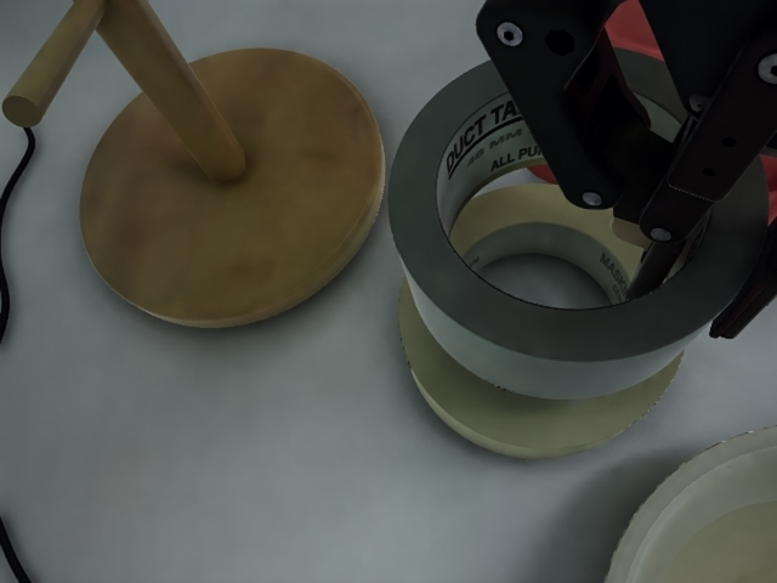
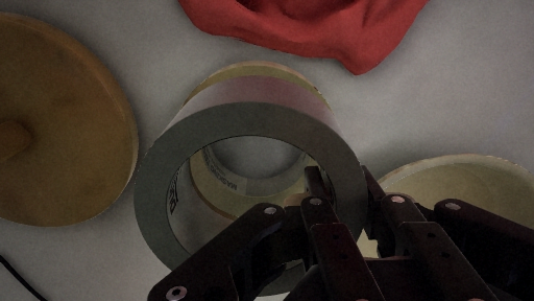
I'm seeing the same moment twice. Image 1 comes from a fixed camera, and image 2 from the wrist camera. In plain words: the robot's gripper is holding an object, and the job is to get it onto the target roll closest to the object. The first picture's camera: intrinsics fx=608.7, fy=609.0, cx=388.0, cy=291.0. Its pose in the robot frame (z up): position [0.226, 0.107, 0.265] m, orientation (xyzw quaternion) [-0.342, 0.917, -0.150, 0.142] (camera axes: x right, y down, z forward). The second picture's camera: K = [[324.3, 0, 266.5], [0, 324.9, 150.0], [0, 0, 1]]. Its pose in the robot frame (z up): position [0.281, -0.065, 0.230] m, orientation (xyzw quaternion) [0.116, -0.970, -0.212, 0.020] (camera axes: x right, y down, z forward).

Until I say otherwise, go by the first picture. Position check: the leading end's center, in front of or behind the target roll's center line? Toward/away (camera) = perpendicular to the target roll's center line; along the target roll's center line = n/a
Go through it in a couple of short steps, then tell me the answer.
The first picture: leading end at [554, 255], target roll at [537, 304]
The second picture: leading end at [255, 165], target roll at [256, 150]
Let g be the gap along the axis, d the offset away from the first picture's camera, and s the offset to the right in the first picture
s ≈ 2.6 mm
In the first picture it looks 18.2 mm out along the axis: 0.36 g + 0.93 d - 0.01 s = 18.2
In the second picture it looks 8.5 mm out along the axis: 0.42 g - 0.86 d - 0.3 s = 8.5
Solving: g = 34.7 mm, d = 6.2 mm
So: behind

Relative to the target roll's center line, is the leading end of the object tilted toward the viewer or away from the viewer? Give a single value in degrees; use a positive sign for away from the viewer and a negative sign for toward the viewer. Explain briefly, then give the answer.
If it were straight, the object would be seen about 26° from end-on
It's seen about 25° from end-on
Its back end leans 26 - 25 = 1° toward the viewer, so its leading end points away from the viewer
So: 1
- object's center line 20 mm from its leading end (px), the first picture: [560, 229]
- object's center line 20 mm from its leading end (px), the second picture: [254, 182]
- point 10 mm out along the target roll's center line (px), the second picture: [255, 156]
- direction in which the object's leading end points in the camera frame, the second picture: [0.00, -0.42, 0.91]
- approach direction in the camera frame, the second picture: [0.01, -0.42, 0.91]
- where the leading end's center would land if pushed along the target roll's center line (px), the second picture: [257, 141]
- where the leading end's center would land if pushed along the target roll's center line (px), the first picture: [546, 291]

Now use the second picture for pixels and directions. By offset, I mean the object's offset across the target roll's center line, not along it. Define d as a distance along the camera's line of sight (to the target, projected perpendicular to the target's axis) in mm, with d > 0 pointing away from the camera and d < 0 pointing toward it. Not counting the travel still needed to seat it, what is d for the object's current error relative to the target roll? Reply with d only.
-6.7

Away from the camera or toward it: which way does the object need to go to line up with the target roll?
away
